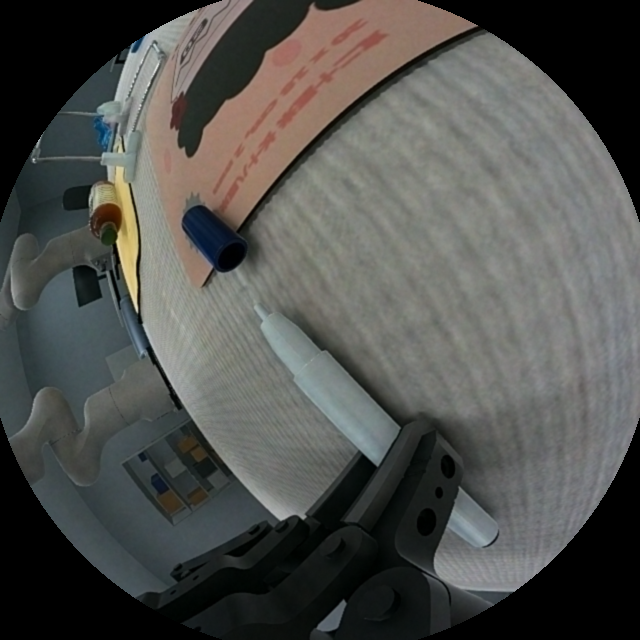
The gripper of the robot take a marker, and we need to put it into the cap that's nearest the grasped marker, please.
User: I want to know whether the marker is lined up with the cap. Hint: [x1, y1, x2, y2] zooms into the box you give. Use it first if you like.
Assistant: [200, 220, 380, 400]
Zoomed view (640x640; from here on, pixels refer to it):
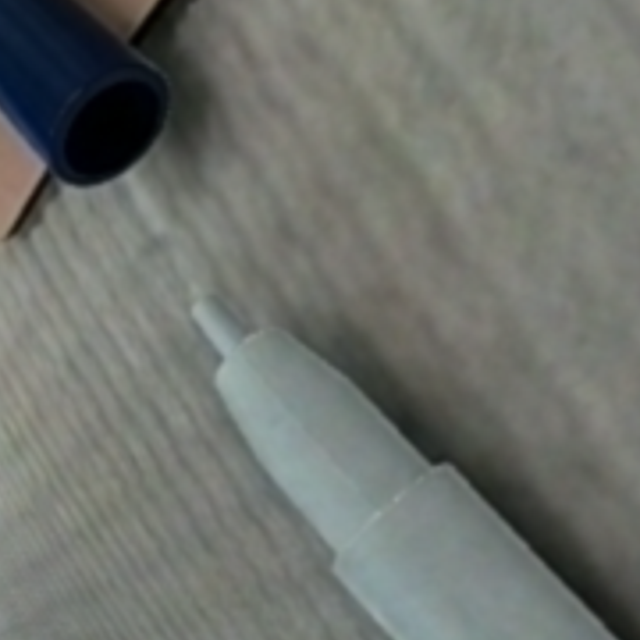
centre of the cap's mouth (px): (112, 129)
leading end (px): (203, 304)
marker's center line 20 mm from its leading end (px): (340, 462)
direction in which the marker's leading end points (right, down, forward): [-0.67, -0.71, 0.21]
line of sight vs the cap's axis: 51 degrees
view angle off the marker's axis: 65 degrees
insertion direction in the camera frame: [-0.71, -0.67, 0.22]
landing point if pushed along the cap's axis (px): (93, 185)
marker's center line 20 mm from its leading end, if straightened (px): (349, 453)

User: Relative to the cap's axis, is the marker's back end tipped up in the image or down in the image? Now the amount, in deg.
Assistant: 3 degrees down

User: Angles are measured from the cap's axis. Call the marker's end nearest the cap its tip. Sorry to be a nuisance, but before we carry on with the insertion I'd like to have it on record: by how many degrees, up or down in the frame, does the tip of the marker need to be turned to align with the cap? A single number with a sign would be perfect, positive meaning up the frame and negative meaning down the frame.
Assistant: -3°

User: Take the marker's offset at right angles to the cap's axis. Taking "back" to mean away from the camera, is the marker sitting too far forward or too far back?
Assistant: too far back
